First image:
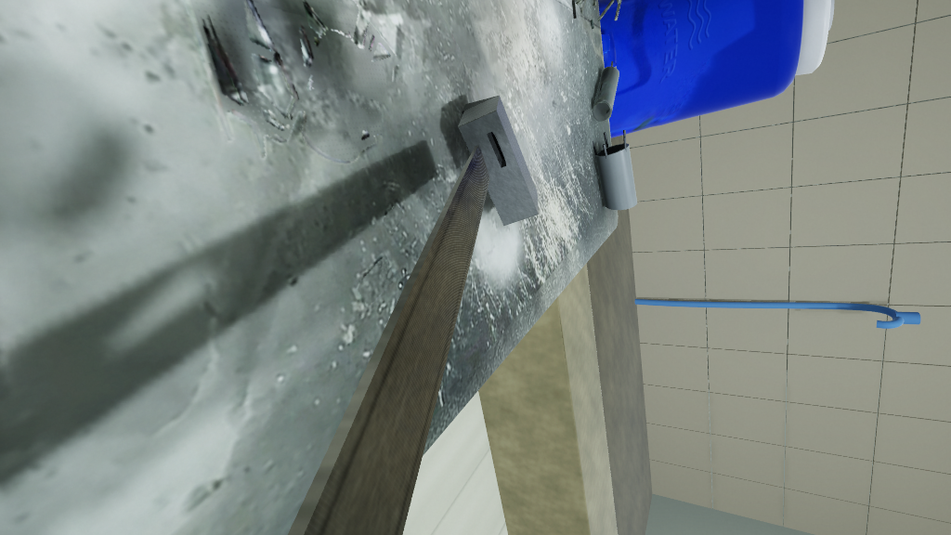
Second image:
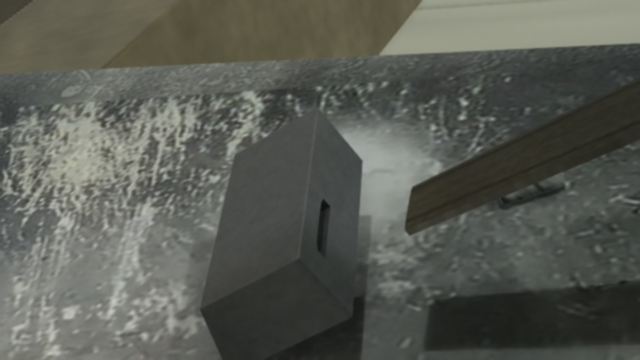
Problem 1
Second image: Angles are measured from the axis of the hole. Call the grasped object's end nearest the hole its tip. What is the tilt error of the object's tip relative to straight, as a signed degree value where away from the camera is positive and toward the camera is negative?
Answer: +2°
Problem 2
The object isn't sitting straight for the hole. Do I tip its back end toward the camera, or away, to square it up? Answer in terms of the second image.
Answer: Away
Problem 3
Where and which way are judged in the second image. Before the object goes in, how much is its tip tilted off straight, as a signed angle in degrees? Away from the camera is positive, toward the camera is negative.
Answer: +2°
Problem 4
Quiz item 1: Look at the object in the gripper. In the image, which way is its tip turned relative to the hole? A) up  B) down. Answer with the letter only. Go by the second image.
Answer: A
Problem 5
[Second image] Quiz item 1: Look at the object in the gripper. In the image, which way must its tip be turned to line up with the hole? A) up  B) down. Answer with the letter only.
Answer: B
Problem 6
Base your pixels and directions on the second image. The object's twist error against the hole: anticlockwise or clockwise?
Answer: The twist error is clockwise.
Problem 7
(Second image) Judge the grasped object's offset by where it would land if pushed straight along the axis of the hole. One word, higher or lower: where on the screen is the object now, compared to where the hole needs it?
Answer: lower
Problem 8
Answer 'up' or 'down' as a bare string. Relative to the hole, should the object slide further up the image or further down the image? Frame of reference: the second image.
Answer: up
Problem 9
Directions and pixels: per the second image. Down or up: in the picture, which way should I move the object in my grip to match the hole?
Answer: up
